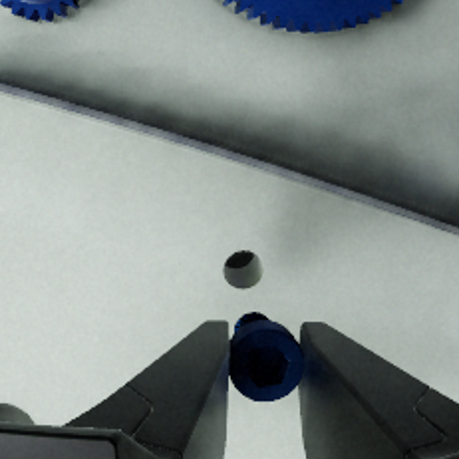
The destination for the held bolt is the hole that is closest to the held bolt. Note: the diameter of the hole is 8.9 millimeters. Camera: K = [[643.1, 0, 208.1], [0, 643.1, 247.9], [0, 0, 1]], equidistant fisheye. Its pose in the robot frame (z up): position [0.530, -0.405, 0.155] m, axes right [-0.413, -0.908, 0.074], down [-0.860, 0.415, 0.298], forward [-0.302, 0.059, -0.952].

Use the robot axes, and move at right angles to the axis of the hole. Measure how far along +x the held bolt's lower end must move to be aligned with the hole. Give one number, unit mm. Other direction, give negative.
7.1

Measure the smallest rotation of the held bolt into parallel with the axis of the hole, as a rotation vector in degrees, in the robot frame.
[-2, -13, 0]

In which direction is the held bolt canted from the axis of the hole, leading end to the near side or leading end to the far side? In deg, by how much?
13 deg to the far side

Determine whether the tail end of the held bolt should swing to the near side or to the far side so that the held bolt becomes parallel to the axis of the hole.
Far side

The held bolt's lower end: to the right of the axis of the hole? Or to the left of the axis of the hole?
Left

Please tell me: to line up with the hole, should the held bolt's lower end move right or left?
Right

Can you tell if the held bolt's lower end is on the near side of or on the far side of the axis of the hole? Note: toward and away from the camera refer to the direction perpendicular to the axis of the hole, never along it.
Far side

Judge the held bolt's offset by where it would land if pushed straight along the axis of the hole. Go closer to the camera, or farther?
Closer.

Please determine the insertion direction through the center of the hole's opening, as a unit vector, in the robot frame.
[0.00, 0.00, -1.00]
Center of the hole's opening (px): (243, 270)
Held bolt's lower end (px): (253, 330)
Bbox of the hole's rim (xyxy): [224, 251, 263, 288]
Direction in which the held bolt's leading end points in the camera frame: [-0.01, -0.08, 1.00]
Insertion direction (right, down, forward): [-0.07, -0.30, 0.95]
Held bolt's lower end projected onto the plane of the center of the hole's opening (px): (243, 301)
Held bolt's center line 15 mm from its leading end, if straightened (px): (264, 364)
